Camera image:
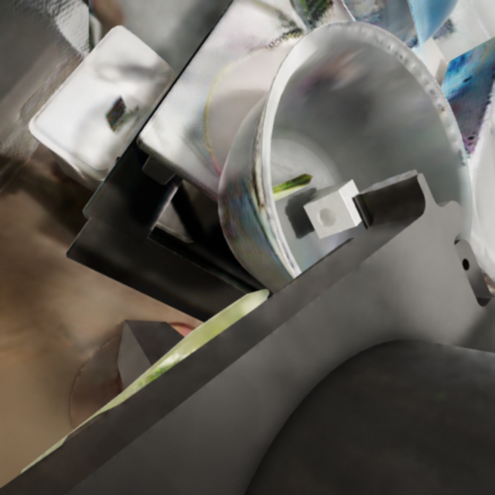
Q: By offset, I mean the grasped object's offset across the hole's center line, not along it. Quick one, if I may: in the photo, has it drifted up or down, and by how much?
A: Down, 9 mm

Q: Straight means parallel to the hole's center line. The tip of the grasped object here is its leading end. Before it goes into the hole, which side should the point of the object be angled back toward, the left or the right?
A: It should be angled back toward the left.

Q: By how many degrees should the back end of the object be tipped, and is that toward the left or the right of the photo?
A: 4°, toward the right.

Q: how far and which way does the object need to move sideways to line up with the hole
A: 6 mm left
